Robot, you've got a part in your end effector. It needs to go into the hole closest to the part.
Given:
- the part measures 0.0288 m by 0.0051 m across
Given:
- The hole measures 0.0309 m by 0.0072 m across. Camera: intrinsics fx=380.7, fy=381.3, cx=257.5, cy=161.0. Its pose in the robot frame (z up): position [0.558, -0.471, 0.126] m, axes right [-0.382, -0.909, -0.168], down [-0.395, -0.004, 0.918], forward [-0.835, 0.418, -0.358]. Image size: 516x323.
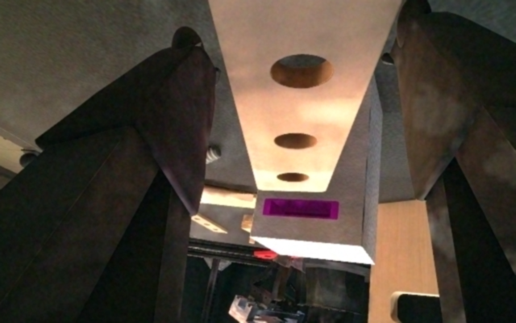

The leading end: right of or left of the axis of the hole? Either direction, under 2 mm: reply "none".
Right

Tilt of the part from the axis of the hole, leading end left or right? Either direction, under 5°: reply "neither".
Left

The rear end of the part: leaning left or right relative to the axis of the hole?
Right

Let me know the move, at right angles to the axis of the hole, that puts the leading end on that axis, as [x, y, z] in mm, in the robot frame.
[0.0, 4.0, 2.5]

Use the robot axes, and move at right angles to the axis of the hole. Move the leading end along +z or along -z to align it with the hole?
+z

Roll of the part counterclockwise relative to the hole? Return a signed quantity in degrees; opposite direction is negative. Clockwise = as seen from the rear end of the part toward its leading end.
6.0

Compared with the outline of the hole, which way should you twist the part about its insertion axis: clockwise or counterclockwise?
Twist it clockwise.

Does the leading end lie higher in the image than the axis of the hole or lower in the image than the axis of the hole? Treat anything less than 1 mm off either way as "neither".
Higher

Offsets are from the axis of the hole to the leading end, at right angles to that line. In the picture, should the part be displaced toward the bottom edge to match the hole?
Yes

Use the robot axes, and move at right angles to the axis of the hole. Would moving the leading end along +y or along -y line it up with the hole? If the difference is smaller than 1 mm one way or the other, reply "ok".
+y

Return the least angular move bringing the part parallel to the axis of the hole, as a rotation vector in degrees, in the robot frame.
[0, 3, 19]

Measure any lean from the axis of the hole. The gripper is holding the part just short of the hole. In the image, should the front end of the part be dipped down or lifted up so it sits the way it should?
down
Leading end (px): (291, 185)
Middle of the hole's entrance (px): (299, 208)
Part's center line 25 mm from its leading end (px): (292, 167)
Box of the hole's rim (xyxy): [269, 200, 331, 217]
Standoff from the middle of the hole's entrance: 26 mm
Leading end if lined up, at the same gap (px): (282, 190)
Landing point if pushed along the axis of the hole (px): (308, 203)
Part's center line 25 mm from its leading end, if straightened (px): (270, 162)
